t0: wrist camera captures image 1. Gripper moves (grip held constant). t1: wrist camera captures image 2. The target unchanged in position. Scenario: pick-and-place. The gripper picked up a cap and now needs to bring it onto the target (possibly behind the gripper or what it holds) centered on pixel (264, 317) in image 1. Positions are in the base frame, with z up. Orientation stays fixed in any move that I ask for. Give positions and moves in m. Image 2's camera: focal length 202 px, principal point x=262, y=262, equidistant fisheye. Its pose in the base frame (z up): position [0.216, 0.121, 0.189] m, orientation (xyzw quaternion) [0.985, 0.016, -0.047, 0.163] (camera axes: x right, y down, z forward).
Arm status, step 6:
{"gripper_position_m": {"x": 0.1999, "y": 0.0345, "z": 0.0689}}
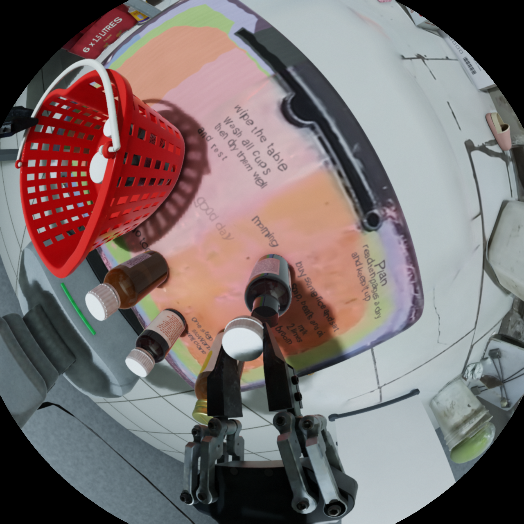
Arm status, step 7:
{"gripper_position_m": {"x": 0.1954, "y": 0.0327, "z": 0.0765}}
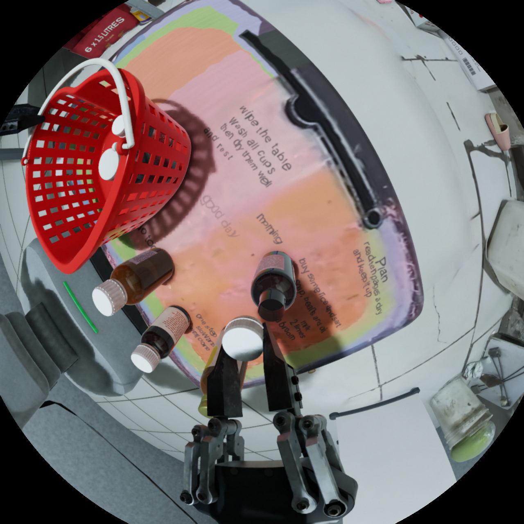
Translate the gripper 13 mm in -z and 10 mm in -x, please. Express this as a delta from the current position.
{"x": -0.0100, "y": 0.0000, "z": -0.0130}

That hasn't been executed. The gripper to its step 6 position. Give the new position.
{"x": 0.1999, "y": 0.0345, "z": 0.0689}
